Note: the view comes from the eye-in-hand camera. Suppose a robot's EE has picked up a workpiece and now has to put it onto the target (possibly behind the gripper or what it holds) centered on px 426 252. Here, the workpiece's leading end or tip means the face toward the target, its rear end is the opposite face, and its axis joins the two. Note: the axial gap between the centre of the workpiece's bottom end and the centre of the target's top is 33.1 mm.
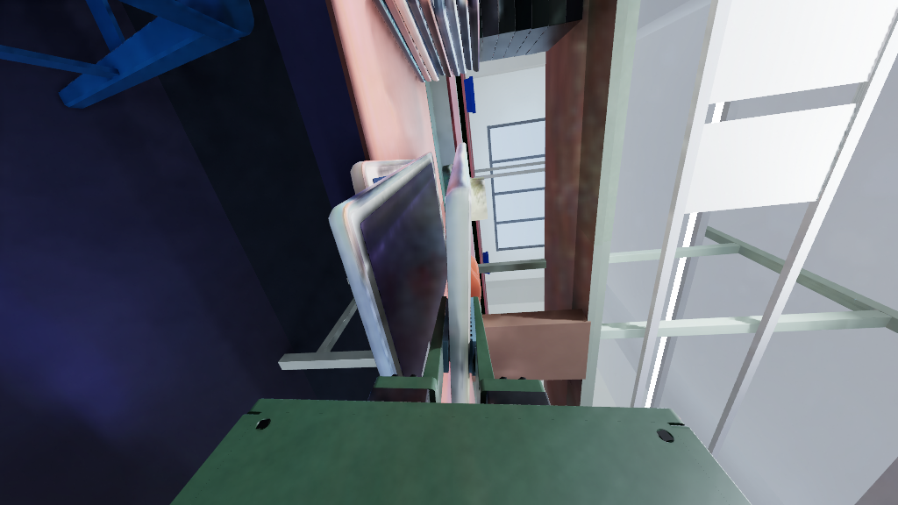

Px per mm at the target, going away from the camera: 0.2
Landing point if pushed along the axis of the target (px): x=424, y=250
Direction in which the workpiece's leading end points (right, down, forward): [-1.00, 0.00, 0.05]
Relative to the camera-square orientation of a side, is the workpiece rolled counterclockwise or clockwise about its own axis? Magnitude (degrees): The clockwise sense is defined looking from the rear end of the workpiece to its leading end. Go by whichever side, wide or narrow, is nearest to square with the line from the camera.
24° counterclockwise
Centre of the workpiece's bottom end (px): x=455, y=247
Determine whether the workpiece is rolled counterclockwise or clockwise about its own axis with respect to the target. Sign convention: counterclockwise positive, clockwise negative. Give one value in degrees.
1
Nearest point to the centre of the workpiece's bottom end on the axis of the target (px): x=456, y=249
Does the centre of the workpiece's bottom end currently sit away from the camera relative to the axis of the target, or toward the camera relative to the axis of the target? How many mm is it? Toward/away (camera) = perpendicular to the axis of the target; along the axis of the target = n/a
Can't tell exactly from this view: somewhere between 28.0 mm toward and 7.0 mm toward. I'd look again from closer, or from another side.
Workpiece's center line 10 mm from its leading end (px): x=465, y=247
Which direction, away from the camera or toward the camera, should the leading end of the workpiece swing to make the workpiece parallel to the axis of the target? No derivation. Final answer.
Away
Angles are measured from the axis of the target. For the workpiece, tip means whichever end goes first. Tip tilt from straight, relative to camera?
5° toward the camera.
